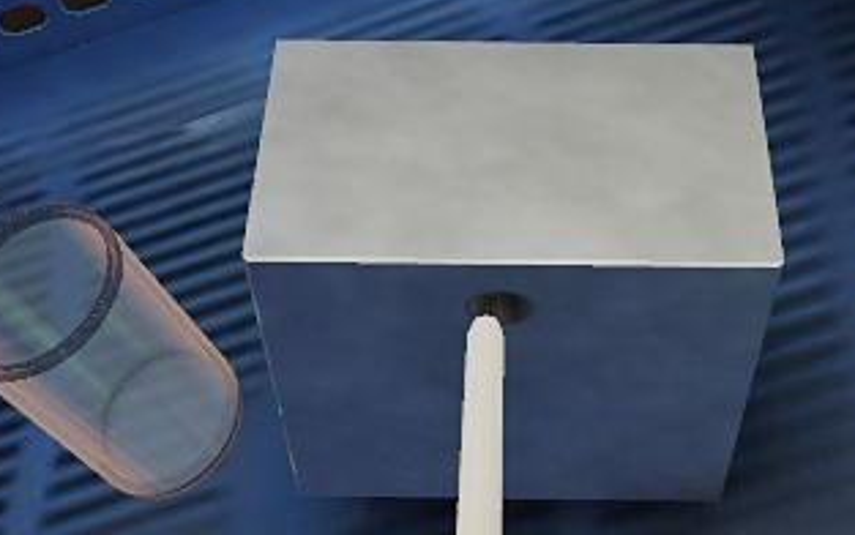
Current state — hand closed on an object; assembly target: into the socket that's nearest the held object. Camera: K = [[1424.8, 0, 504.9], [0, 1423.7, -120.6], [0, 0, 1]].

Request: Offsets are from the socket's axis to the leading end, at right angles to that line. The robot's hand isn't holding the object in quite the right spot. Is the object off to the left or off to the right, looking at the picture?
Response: It's off to the left.
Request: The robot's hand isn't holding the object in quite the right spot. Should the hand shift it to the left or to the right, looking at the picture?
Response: It should shift it to the right.
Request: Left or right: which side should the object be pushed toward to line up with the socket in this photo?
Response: right
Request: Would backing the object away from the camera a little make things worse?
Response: No
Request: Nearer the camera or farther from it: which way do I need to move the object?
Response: Farther from it.
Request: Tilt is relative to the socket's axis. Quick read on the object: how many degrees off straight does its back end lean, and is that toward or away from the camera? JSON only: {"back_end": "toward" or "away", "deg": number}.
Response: {"back_end": "toward", "deg": 6.4}
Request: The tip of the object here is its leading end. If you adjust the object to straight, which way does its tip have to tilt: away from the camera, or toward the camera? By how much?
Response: Toward the camera, 6.4 degrees
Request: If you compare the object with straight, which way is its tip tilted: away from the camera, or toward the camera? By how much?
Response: Away from the camera, 6.4 degrees
